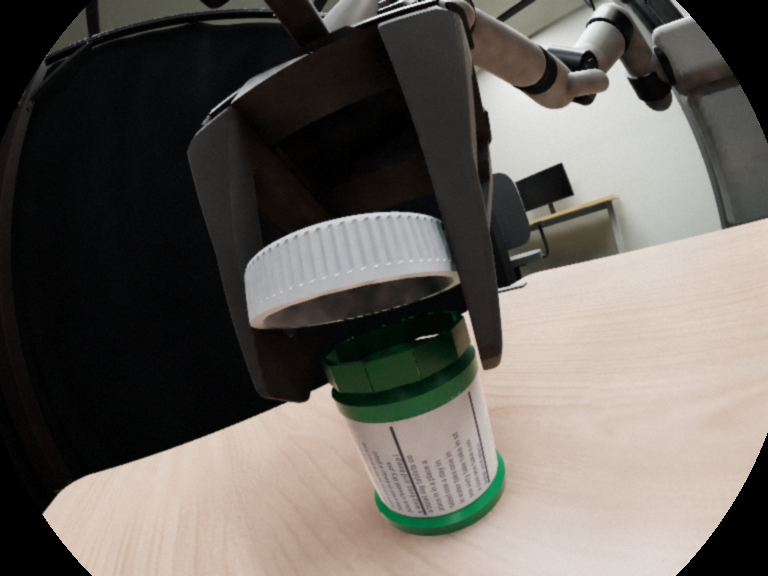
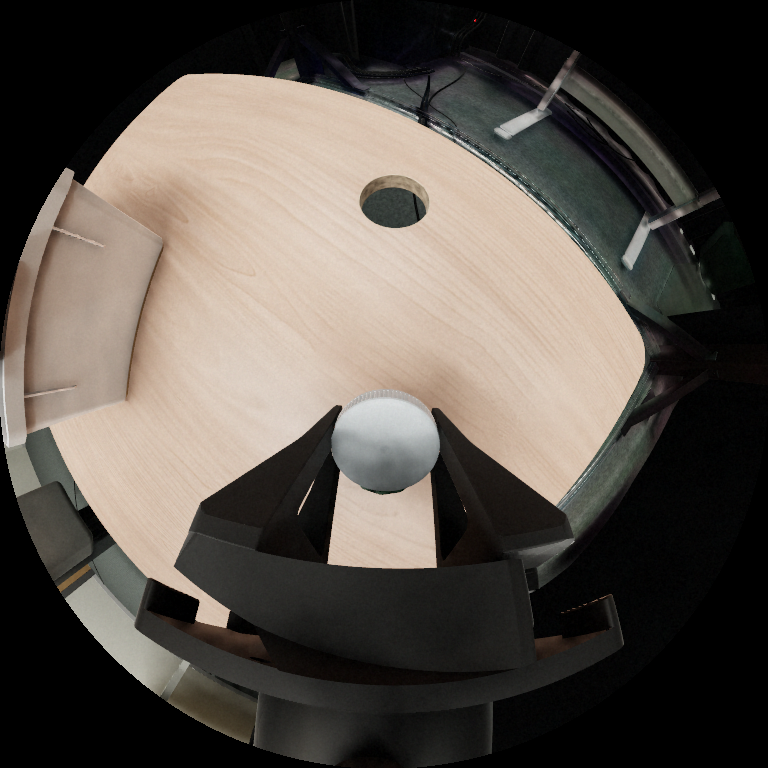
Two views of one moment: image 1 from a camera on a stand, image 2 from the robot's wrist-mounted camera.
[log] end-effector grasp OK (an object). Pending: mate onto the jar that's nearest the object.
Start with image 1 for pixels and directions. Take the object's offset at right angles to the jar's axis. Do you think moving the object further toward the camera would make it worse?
Yes

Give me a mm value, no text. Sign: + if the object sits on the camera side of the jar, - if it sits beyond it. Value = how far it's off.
12.7

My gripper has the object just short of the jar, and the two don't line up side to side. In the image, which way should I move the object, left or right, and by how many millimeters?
Right, 4.6 mm

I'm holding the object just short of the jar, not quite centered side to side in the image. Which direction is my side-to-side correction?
Rightward.

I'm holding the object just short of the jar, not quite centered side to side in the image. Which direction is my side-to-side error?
Leftward.

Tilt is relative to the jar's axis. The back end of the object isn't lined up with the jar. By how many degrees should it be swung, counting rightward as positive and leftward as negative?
-5°

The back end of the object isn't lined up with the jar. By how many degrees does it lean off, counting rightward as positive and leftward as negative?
+5°

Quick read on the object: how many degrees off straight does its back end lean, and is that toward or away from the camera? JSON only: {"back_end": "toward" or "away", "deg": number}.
{"back_end": "away", "deg": 12}
